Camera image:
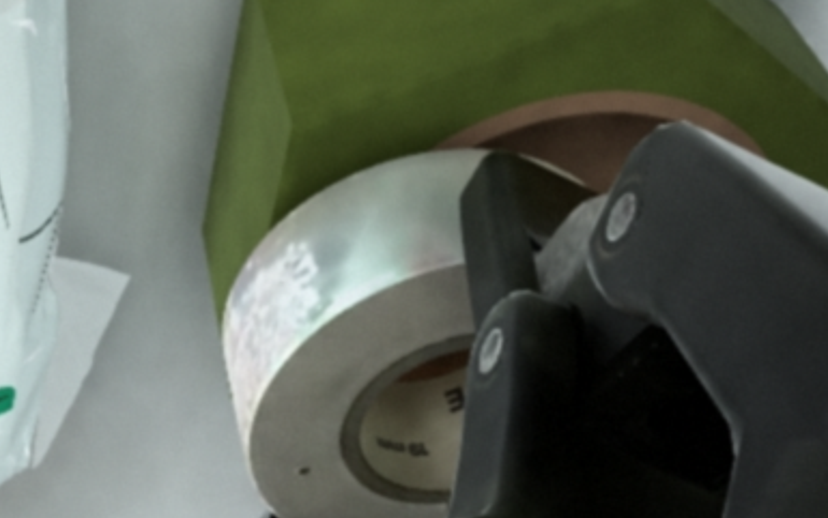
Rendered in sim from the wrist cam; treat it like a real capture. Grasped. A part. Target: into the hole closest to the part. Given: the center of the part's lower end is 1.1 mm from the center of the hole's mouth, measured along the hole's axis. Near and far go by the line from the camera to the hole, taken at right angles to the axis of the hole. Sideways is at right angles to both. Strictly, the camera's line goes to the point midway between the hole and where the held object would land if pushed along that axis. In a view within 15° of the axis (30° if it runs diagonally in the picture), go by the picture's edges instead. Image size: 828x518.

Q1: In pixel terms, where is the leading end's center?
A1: (424, 312)
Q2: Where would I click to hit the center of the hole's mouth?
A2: (553, 287)
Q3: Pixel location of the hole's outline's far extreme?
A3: (593, 411)
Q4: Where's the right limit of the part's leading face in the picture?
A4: (619, 237)
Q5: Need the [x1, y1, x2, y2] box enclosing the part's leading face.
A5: [222, 146, 622, 449]
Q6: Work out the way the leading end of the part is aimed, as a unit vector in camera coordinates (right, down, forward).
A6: [-0.17, -0.69, 0.70]
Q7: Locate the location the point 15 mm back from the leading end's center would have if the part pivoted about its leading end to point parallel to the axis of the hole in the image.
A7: (451, 394)
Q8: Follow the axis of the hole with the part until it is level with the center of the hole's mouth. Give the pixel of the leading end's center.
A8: (422, 307)
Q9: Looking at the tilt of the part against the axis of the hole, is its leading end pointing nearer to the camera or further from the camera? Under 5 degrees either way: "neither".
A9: neither
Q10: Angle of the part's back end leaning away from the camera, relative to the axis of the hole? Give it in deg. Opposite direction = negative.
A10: 0
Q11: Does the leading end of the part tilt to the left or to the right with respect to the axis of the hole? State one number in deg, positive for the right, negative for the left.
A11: -1
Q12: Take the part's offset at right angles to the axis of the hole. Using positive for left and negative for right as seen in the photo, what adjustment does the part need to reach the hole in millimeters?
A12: -17 mm
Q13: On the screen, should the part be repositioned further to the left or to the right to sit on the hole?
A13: It should be repositioned further to the right.
